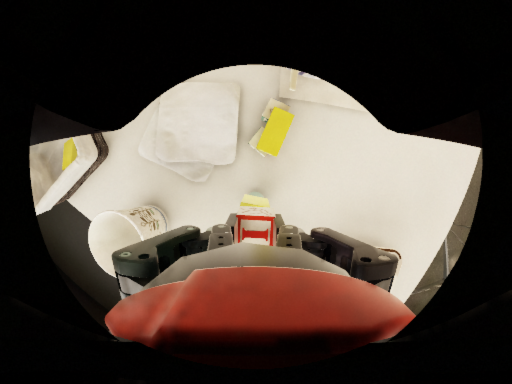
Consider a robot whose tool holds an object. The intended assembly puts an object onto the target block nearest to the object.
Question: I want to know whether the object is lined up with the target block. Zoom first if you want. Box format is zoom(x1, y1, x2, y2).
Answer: zoom(200, 160, 300, 260)
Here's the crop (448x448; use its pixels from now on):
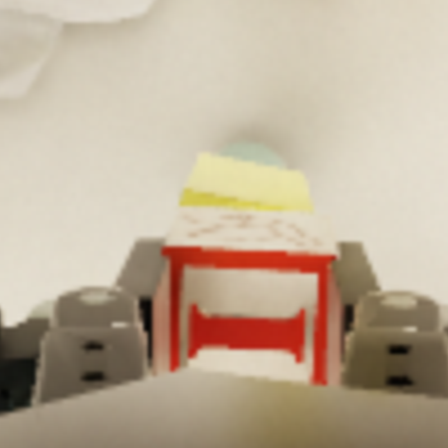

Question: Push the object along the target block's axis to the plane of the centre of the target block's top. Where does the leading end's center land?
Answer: (251, 259)

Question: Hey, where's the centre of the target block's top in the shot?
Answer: (236, 267)

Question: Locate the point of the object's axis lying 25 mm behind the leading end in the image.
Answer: (247, 324)

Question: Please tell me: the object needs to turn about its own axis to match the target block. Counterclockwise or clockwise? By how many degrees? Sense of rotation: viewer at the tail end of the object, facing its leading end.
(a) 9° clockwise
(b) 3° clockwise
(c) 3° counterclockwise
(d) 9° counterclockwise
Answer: a

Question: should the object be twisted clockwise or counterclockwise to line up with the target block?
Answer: clockwise

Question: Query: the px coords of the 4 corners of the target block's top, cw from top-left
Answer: (182, 187), (317, 214), (288, 343), (157, 317)

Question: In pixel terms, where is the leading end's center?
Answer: (251, 282)

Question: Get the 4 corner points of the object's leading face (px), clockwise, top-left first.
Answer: (178, 205), (331, 213), (321, 356), (173, 348)

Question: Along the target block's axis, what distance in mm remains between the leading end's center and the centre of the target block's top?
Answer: Can't tell exactly when looking along the axis: roughly 15 to 38 mm. A side view would help.

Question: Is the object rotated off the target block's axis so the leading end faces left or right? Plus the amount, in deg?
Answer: Right, 1°

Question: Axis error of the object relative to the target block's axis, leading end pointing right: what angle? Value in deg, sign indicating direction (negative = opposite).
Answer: 1

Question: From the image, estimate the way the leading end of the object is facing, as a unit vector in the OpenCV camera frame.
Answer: [0.03, -0.16, 0.99]

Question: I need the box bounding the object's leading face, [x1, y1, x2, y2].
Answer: [173, 205, 331, 356]

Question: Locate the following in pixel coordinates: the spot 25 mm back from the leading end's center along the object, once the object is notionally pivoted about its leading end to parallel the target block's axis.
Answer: (250, 319)

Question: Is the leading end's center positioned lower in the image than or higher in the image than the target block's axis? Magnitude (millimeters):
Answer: Higher, 2 mm

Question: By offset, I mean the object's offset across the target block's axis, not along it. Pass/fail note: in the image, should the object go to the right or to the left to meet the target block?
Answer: To the left

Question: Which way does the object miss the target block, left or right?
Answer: right

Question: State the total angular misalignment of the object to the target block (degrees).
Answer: 2°
